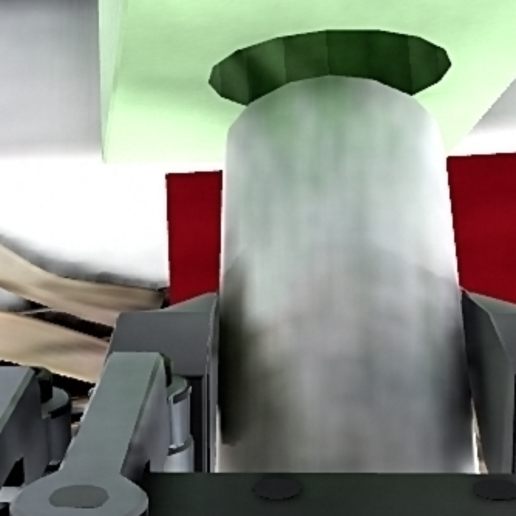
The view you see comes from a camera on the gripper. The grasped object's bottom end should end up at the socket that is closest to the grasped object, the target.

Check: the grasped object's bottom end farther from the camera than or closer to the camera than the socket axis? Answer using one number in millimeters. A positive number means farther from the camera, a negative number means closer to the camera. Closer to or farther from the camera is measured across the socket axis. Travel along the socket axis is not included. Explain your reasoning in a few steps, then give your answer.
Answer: Leading end at [332, 142], socket at [329, 73]
Gap along the axis ≈ 7.4 mm
Pushed straight in, it lands at [329, 100]
Its miss has a component of 26.4 px farther from the camera
Scale that way ≈ 2.02 px/mm
Offset = 26.4 / 2.02 = 13.1 mm
Answer: 13.1
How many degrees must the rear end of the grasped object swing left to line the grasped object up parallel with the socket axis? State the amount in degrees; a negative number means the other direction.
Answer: -1
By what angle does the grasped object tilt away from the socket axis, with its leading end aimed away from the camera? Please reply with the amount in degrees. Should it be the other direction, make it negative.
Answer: 25
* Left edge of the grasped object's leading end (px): [227, 148]
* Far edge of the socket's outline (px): [332, 111]
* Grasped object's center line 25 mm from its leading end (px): [337, 264]
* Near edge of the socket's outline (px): [326, 29]
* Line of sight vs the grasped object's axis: 48°
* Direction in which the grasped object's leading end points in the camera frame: [0.01, -0.73, 0.68]
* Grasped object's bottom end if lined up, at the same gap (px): [332, 118]
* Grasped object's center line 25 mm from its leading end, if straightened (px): [344, 293]
